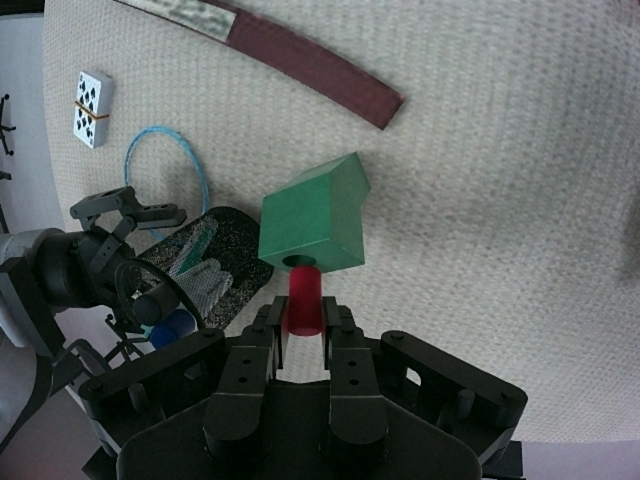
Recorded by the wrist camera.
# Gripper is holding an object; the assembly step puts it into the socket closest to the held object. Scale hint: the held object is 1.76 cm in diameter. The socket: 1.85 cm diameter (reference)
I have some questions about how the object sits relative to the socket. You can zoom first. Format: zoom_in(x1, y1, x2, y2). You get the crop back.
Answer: zoom_in(220, 210, 360, 350)
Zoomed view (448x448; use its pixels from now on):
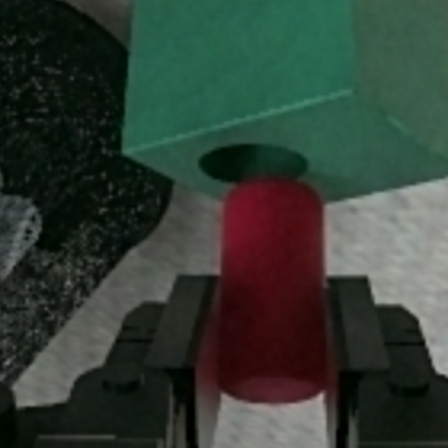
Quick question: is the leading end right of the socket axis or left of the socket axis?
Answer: Right
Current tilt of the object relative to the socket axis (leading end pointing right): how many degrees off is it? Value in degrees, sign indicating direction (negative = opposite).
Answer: 0
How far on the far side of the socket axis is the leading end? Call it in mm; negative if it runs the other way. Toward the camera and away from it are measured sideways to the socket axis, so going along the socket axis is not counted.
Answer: 8
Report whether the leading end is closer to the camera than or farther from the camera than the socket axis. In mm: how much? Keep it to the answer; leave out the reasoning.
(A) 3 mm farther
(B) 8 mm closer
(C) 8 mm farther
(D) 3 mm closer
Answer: C
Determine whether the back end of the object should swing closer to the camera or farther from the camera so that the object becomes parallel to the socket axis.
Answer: Farther
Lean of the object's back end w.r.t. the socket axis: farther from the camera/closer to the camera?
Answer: Closer
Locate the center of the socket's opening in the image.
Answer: (253, 165)
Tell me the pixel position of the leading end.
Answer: (273, 199)
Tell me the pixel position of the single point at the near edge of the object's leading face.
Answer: (274, 173)
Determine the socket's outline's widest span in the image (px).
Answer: 111
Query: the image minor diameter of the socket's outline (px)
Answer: 41
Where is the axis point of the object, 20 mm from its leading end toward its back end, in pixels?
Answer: (272, 305)
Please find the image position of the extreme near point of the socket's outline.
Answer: (253, 143)
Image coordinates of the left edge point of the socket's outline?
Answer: (197, 164)
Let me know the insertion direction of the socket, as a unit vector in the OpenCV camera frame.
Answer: [-0.01, -0.90, 0.44]
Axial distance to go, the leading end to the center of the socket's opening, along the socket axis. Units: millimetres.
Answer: 3 mm
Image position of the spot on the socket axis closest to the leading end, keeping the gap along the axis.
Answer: (253, 182)
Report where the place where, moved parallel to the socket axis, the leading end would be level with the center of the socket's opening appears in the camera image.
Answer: (273, 183)
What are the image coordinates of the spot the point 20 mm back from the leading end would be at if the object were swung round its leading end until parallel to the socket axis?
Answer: (272, 311)
